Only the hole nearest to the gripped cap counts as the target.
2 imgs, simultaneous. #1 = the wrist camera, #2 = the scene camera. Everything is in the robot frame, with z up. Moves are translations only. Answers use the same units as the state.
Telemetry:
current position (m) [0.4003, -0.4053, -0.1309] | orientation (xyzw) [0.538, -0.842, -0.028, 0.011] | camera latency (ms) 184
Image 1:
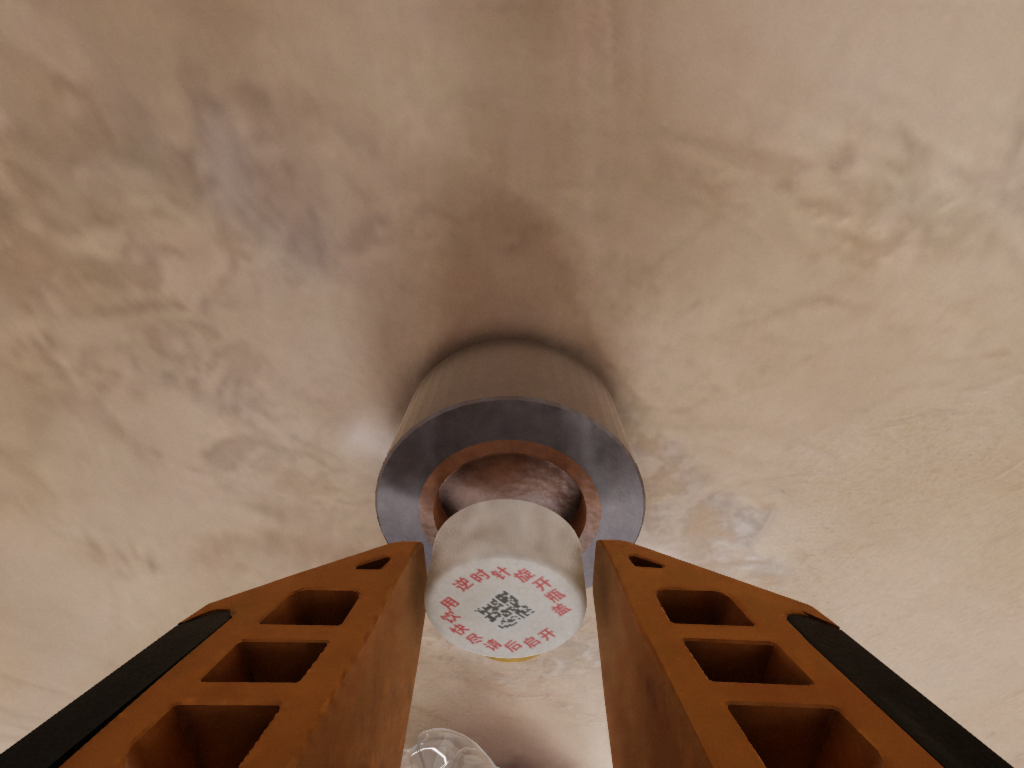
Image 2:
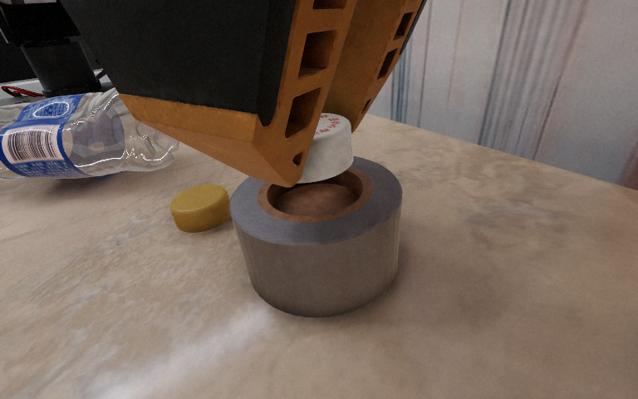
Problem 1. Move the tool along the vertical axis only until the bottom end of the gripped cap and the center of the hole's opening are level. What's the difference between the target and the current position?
[0.0000, 0.0000, -0.0097]
